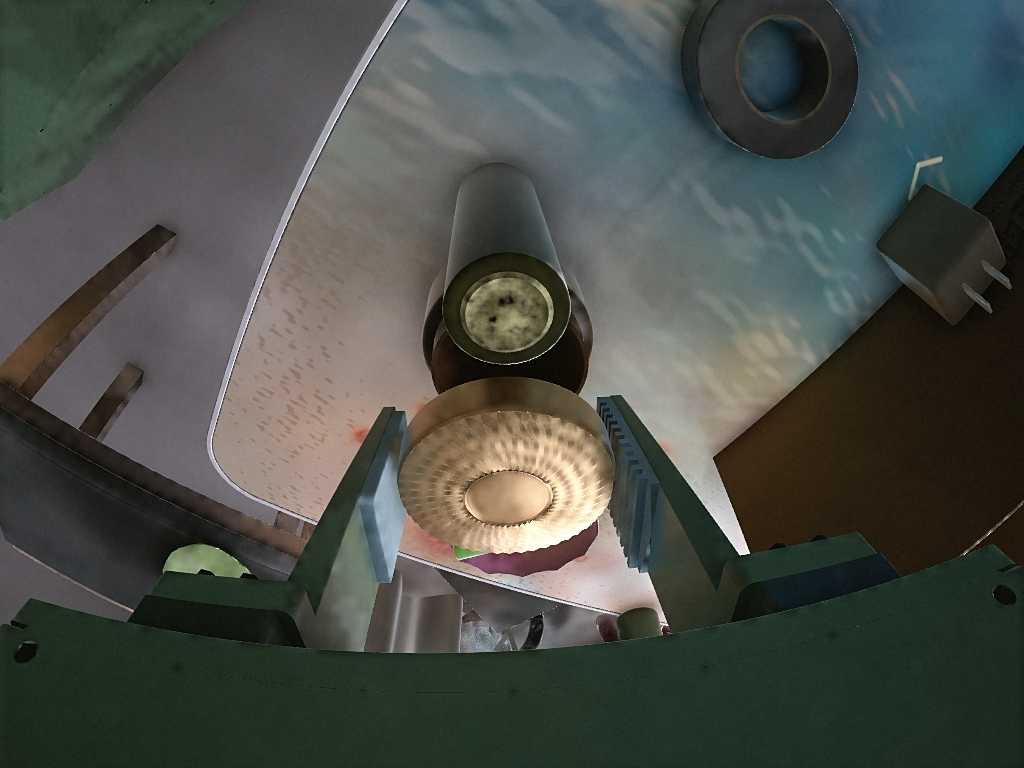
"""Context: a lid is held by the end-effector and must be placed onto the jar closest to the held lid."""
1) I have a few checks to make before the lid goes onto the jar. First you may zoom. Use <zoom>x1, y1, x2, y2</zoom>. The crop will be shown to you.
<zoom>320, 210, 720, 610</zoom>
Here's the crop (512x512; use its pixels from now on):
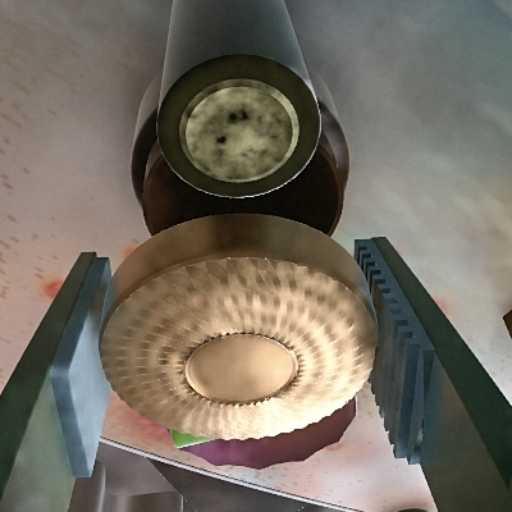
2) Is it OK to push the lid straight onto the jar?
No. Move the lid 3.1 mm right and 8.1 mm toward the camera. Then guide it straight on.
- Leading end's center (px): (237, 319)
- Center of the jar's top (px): (243, 206)
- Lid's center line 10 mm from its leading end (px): (239, 356)
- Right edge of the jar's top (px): (344, 199)
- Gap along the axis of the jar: 27.5 mm
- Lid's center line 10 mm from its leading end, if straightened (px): (239, 355)
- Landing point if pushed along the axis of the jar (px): (232, 234)
